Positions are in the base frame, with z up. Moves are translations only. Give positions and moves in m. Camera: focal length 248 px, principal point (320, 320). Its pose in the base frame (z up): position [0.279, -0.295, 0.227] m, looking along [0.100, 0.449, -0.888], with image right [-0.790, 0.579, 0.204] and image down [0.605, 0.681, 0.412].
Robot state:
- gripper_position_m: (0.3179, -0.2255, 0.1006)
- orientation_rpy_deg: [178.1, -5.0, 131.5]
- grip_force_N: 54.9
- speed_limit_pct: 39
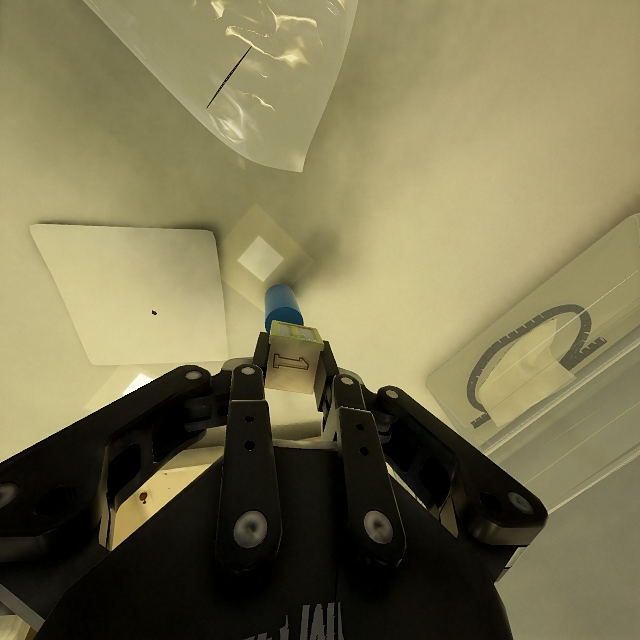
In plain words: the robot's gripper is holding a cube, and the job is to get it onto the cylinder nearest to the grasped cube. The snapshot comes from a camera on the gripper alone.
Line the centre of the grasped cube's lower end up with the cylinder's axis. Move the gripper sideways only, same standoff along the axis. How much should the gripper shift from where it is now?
(0.0001, -0.0026, 0.0000)
